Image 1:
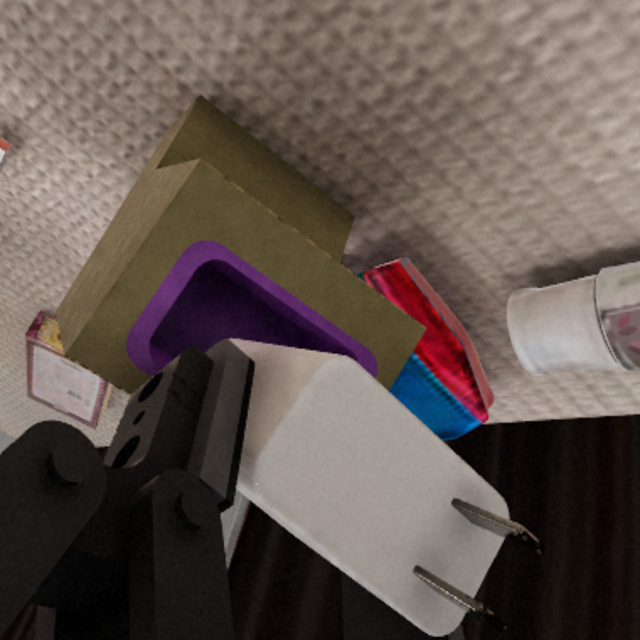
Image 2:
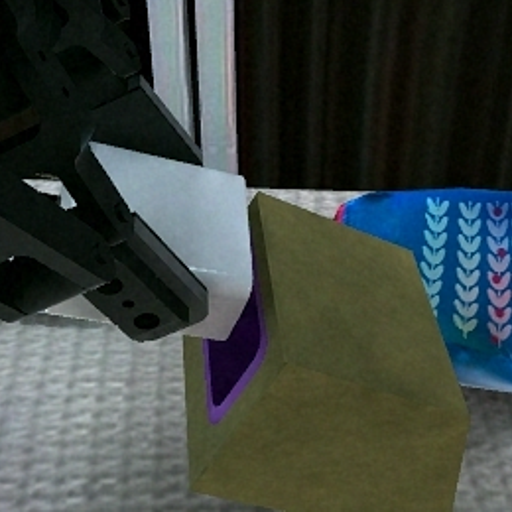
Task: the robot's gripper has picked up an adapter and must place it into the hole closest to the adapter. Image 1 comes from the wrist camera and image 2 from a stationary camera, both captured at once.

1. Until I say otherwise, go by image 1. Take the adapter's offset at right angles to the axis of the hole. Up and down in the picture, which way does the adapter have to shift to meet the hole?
Up
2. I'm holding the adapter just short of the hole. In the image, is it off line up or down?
down
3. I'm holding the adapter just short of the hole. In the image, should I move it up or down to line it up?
up
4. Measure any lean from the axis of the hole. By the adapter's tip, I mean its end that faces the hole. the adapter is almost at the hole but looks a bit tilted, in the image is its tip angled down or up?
its tip is angled down.
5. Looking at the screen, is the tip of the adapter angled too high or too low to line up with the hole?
Too low
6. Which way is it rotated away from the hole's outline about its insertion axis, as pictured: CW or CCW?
CW
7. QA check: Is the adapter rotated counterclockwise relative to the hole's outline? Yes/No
No
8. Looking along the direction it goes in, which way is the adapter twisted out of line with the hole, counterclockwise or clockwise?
It's twisted 7° clockwise out of line.
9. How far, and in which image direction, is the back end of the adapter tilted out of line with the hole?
5° to the right
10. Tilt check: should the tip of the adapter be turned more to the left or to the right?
right
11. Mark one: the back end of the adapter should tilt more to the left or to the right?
left
